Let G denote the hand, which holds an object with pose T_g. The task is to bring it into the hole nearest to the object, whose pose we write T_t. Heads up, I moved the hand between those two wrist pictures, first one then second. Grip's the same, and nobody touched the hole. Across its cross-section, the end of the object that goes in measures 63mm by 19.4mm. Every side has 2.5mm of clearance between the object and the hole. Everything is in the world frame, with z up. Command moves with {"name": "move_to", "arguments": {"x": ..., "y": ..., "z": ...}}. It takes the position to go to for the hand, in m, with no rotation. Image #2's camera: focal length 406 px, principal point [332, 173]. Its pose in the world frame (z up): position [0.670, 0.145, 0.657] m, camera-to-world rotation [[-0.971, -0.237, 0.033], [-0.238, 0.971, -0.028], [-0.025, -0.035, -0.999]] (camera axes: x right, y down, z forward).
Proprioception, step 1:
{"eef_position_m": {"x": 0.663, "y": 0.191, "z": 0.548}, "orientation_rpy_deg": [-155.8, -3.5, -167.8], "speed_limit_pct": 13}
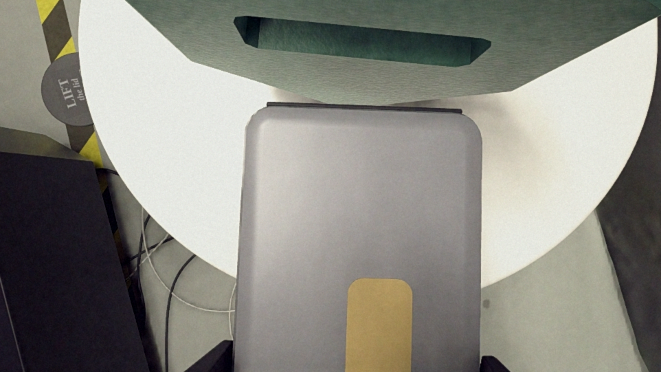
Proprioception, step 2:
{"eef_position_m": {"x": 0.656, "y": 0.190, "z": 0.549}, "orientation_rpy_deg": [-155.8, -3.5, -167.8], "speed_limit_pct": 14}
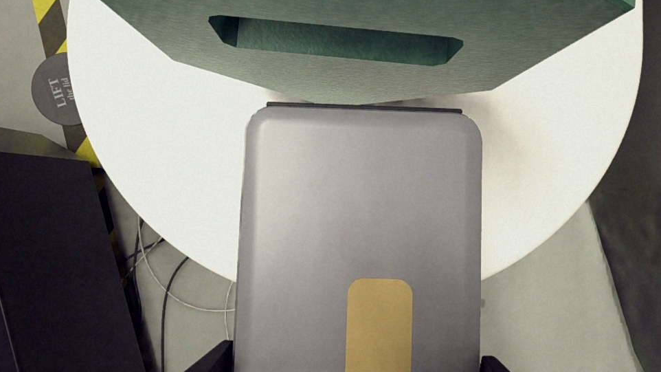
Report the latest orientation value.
[-155.8, -3.5, -167.8]

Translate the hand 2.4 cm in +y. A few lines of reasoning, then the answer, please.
Now at {"x": 0.656, "y": 0.190, "z": 0.549}
Move by {"x": 0.000, "y": 0.024, "z": 0.000}
x: 0.656 + 0.000 = 0.656
y: 0.190 + 0.024 = 0.214
z: 0.549 + 0.000 = 0.549
So: {"name": "move_to", "arguments": {"x": 0.656, "y": 0.214, "z": 0.549}}

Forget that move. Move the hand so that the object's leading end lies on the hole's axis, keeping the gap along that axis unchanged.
{"name": "move_to", "arguments": {"x": 0.665, "y": 0.191, "z": 0.549}}
